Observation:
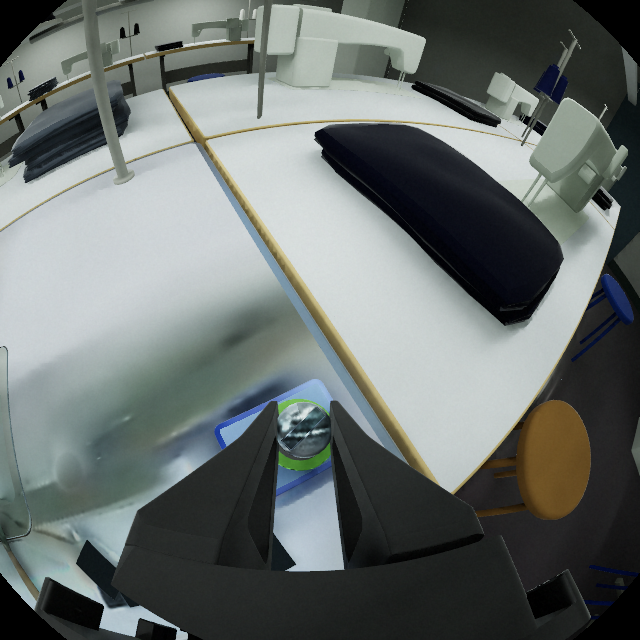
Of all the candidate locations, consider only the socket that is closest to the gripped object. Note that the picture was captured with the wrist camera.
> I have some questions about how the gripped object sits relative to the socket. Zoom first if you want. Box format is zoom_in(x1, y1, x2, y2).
zoom_in(250, 380, 350, 480)
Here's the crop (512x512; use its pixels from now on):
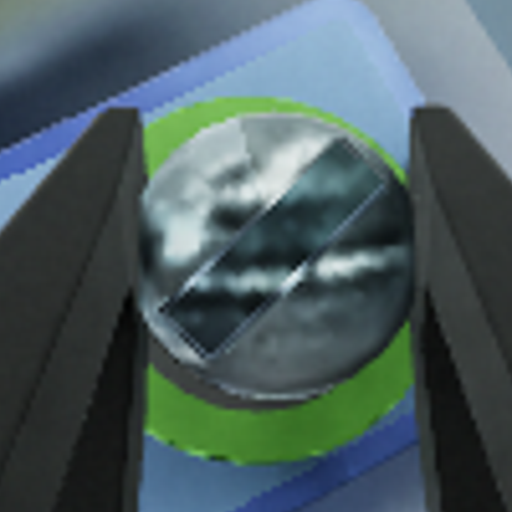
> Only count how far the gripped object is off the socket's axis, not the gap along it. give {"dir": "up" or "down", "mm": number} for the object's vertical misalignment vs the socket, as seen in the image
{"dir": "down", "mm": 2}
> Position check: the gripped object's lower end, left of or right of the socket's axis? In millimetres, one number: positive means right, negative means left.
0
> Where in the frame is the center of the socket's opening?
(255, 276)
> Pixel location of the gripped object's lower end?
(276, 265)
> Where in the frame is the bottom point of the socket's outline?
(253, 394)
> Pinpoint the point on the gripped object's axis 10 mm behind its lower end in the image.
(276, 250)
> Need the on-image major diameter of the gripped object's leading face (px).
274 px
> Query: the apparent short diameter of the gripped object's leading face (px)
263 px
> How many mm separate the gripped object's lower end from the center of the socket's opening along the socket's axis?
Unclear when looking along the axis: probably 13 to 28 mm. A side view would settle it.
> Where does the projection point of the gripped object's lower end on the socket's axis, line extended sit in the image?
(274, 246)
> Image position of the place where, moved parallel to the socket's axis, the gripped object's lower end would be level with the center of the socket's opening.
(256, 292)
